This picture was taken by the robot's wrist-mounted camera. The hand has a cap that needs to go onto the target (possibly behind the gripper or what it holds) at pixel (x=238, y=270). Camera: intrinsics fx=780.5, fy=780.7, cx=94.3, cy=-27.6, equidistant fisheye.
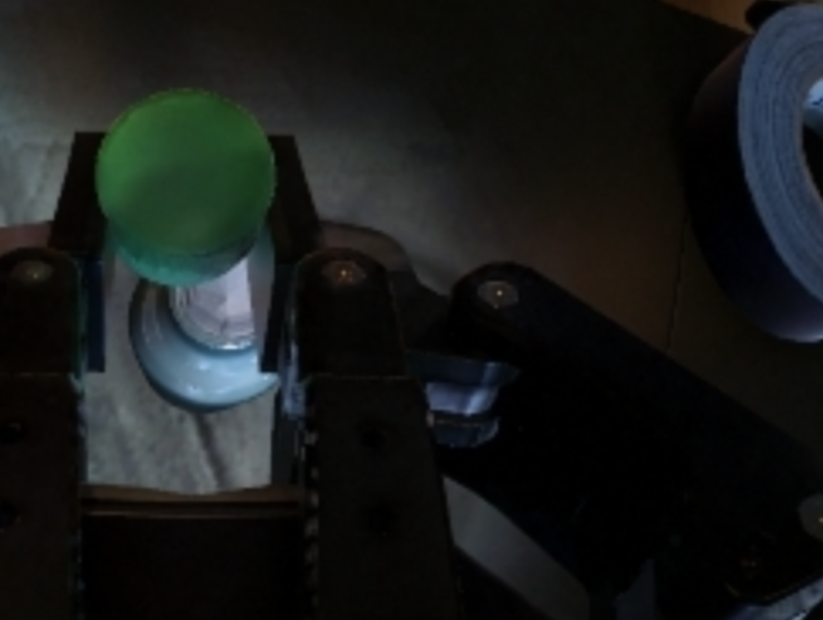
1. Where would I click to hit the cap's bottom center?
(182, 213)
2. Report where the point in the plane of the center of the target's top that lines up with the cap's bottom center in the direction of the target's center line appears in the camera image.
(180, 241)
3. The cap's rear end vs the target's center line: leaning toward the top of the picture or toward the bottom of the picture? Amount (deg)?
0 degrees
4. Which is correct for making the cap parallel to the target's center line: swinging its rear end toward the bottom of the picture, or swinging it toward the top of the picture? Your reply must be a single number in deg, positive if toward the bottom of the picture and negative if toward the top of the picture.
0
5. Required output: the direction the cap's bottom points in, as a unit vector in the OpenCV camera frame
[0.08, 0.55, 0.83]
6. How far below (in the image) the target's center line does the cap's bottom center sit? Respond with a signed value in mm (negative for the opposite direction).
-6
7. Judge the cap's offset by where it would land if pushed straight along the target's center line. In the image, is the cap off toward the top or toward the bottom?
Top
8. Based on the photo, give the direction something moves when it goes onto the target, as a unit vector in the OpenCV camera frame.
[0.09, 0.55, 0.83]
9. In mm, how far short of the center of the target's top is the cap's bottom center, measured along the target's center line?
Can't tell exactly from nearly end-on: about 15 to 31 mm. A side view would help.
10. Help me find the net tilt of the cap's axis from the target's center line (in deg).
0 degrees
